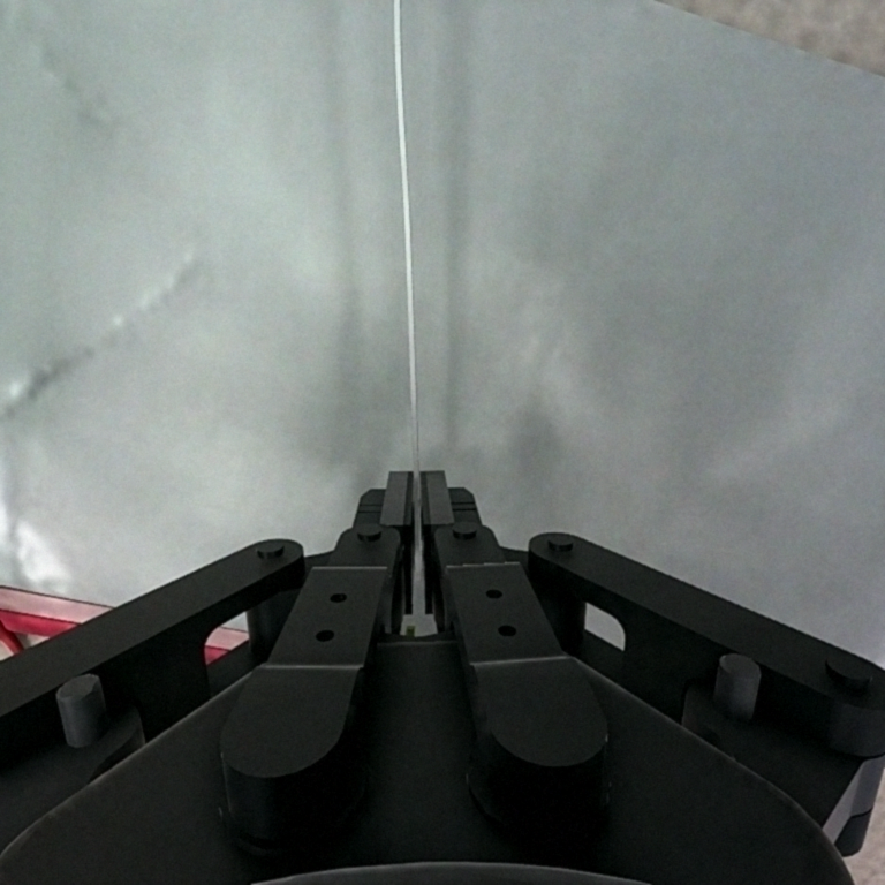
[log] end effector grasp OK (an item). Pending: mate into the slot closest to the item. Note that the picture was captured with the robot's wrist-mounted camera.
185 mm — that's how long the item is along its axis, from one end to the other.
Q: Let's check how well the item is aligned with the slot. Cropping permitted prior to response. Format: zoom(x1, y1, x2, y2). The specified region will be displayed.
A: zoom(220, 390, 570, 740)
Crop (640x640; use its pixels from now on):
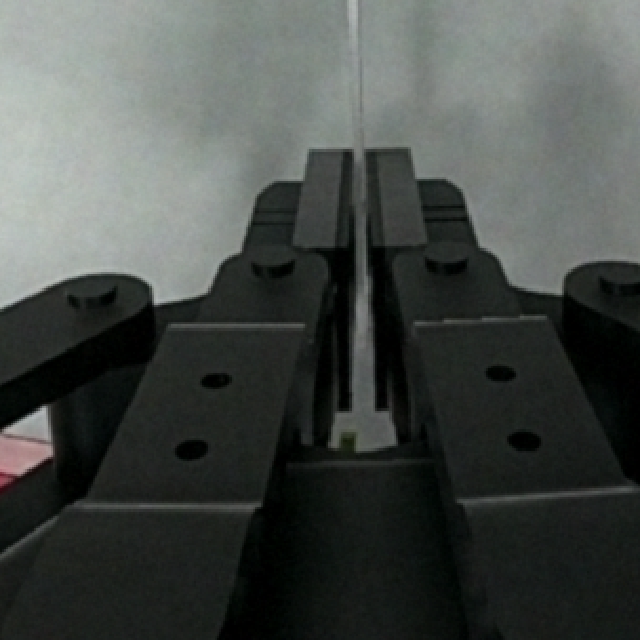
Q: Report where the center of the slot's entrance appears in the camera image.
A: (345, 465)
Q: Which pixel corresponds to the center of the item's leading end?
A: (362, 343)
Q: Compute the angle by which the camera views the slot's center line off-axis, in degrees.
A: 51.6
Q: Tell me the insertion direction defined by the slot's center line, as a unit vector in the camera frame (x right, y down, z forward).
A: [-0.01, 0.94, 0.33]
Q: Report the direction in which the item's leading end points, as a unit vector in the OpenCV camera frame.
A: [0.01, 0.94, 0.33]
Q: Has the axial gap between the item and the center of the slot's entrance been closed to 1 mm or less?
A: no
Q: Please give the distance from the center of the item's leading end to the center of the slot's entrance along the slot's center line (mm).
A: 19
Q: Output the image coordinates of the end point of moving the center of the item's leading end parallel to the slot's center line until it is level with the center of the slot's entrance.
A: (362, 443)
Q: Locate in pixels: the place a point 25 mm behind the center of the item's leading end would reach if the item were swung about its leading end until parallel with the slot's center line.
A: (361, 200)
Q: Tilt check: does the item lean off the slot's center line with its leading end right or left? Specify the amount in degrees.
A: 1.2° right
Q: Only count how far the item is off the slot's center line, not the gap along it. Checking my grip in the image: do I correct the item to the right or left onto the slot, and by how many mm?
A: Left, 3 mm
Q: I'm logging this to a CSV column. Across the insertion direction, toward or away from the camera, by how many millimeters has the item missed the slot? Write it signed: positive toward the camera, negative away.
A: -5
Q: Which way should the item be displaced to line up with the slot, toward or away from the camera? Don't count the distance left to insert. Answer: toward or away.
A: toward
